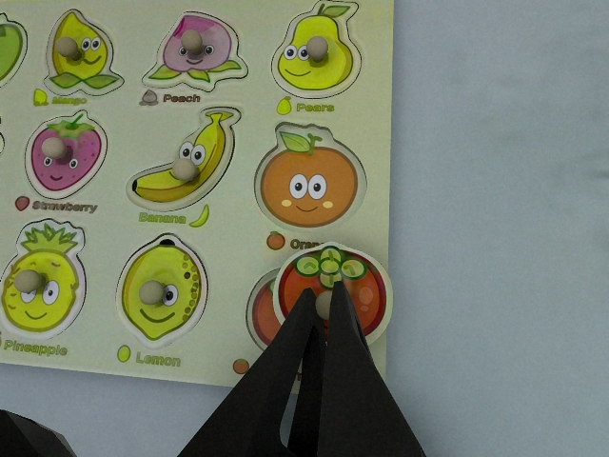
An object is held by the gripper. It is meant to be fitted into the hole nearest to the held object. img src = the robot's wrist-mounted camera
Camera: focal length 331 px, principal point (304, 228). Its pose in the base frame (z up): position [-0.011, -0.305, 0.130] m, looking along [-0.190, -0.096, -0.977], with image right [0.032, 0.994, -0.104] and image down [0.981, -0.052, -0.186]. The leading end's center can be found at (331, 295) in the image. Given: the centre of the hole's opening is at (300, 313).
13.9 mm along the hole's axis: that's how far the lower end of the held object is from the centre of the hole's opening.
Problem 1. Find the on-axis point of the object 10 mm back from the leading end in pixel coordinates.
(326, 298)
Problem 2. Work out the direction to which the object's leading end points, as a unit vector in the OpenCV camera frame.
[0.30, 0.07, 0.95]
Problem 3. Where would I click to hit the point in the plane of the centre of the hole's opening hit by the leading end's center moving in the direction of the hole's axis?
(332, 295)
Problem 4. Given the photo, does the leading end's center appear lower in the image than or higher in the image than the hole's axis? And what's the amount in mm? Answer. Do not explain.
9 mm higher
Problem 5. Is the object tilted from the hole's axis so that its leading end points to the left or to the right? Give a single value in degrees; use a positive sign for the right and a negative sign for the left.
11
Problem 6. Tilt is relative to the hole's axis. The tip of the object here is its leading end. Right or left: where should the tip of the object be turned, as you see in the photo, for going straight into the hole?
left
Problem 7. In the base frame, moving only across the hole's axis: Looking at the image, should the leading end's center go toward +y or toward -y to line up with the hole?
-y
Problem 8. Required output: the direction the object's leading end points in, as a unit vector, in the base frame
[-0.10, 0.20, -0.97]
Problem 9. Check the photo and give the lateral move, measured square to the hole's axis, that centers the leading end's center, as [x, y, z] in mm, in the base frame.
[8.3, -15.7, 0.0]
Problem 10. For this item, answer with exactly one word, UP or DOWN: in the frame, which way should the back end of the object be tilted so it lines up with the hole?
UP
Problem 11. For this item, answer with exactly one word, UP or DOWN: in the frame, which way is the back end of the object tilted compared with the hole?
DOWN
